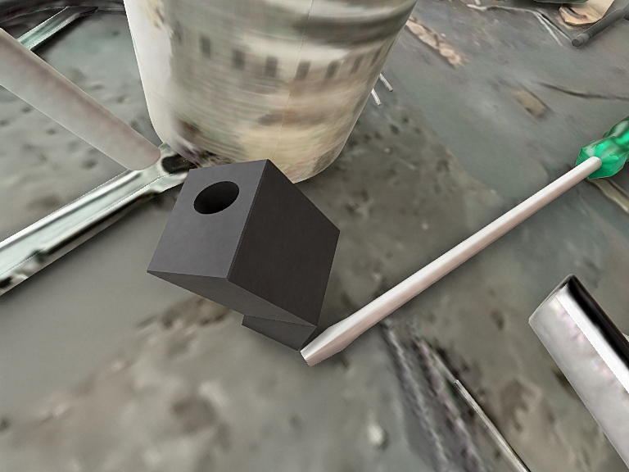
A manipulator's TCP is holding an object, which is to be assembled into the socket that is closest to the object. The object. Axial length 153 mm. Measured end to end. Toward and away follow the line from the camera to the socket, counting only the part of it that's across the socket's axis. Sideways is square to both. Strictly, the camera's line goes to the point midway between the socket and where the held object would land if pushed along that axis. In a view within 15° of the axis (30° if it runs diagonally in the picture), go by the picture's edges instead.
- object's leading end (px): [145, 160]
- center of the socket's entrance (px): [215, 197]
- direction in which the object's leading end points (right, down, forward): [0.49, 0.44, 0.75]
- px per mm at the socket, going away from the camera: 2.1
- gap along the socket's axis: 21 mm
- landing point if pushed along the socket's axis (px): [206, 203]
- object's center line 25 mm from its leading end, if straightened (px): [39, 86]
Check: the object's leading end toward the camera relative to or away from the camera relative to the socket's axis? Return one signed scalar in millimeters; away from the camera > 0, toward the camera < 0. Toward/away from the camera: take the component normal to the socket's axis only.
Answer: 2
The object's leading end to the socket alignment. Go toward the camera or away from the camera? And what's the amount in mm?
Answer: toward, 2 mm
